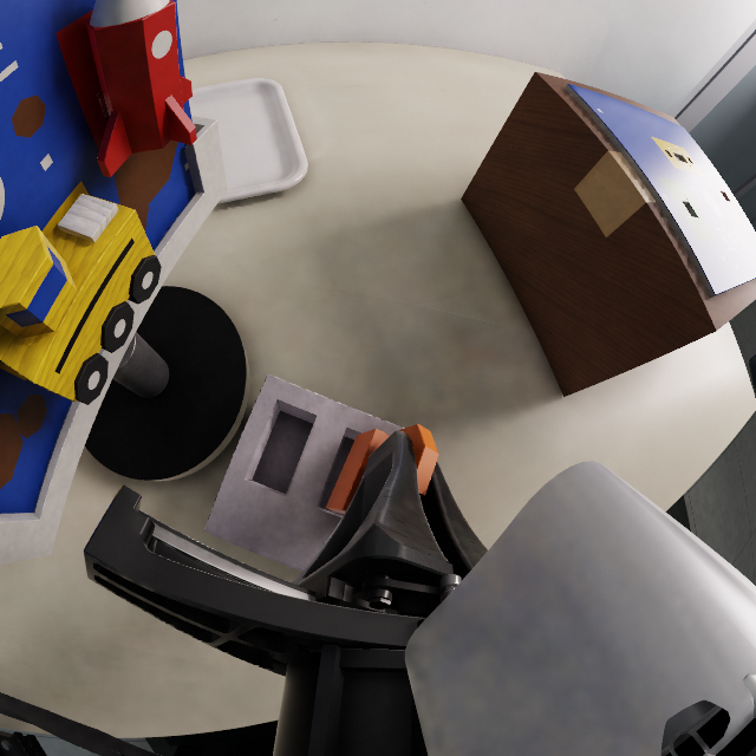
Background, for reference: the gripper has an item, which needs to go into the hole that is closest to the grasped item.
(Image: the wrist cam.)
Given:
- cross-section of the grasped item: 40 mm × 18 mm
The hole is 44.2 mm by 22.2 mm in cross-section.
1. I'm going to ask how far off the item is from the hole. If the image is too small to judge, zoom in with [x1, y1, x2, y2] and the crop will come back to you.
[260, 350, 460, 550]
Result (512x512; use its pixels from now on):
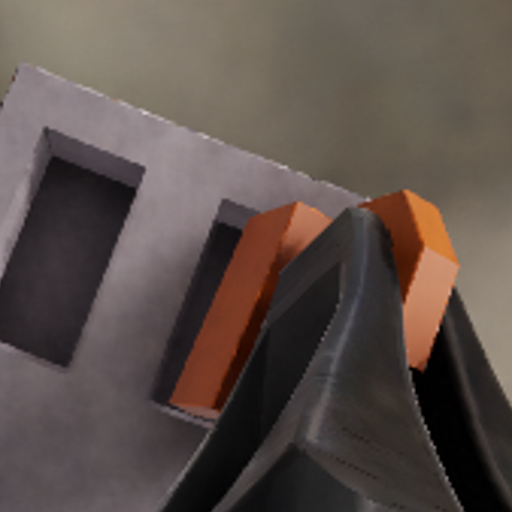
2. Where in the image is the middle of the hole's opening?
(236, 320)
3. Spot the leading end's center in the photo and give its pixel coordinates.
(249, 328)
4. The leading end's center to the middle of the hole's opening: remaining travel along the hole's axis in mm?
Can't tell exactly when looking along the axis: about 2 to 22 mm. A look from the side would settle it.
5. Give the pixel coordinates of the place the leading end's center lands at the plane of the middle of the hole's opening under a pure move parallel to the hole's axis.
(245, 328)
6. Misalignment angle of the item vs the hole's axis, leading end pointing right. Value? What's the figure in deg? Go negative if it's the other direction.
-16
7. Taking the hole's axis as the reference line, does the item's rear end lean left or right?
right
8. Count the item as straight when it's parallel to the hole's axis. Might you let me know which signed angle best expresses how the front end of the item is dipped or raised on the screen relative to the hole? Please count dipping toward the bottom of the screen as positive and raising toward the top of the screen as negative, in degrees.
+2°
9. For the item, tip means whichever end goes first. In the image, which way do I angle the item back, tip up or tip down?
Tip up
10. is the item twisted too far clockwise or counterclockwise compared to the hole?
clockwise
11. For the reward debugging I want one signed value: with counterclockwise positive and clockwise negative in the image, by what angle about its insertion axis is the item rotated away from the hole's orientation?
-5°
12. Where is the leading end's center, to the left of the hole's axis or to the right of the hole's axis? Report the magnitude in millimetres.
1.8 mm right
